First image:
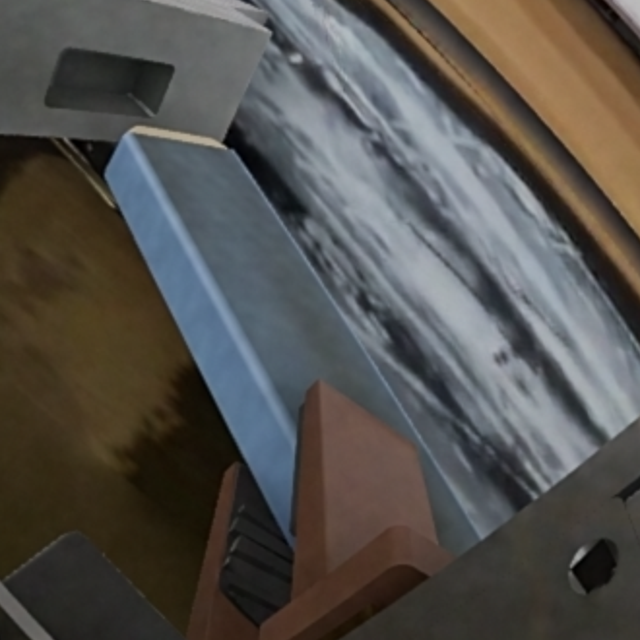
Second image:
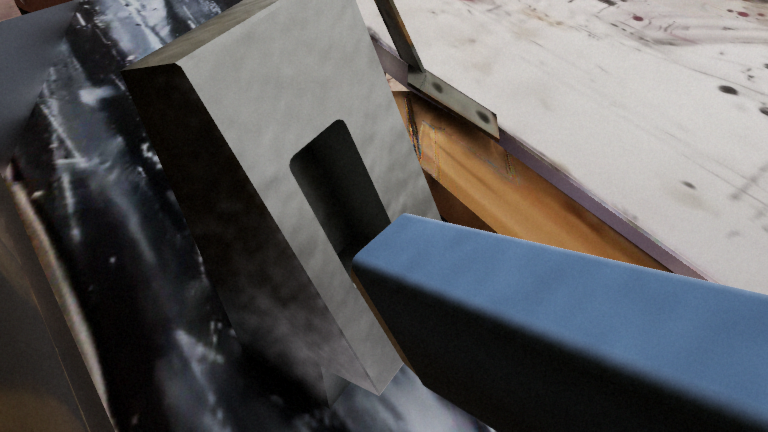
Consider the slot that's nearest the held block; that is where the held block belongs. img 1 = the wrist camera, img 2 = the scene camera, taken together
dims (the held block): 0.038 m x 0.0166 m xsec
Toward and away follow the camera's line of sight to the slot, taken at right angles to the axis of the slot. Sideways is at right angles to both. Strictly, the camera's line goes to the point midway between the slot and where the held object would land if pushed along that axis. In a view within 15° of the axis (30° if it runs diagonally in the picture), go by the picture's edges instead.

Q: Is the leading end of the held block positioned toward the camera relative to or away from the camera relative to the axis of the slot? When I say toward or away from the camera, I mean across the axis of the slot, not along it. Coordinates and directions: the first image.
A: away
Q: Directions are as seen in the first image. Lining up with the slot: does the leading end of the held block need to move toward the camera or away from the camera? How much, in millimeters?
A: toward, 17 mm
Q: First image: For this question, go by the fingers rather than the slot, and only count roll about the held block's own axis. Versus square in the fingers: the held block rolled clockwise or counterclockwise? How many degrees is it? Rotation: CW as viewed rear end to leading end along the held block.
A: counterclockwise, 9.4°
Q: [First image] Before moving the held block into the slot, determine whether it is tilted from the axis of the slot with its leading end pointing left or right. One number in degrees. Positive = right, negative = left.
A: +10.7
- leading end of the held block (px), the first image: (165, 153)
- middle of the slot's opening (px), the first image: (111, 84)
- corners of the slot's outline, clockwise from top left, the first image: (62, 46), (177, 65), (155, 118), (41, 107)
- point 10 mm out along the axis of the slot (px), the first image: (127, 98)
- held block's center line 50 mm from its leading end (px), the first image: (235, 273)
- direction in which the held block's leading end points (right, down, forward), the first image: [-0.44, -0.79, 0.43]
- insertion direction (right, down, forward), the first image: [-0.59, -0.67, 0.45]
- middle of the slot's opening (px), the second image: (350, 208)
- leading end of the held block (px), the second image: (403, 298)
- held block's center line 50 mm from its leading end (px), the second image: (620, 393)
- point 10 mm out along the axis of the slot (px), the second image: (380, 213)
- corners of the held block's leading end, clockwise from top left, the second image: (343, 266), (397, 219), (453, 324), (408, 371)
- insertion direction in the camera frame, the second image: [-0.72, -0.13, 0.68]
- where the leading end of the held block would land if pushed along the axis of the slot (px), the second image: (341, 278)
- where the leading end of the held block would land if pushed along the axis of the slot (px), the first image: (133, 122)
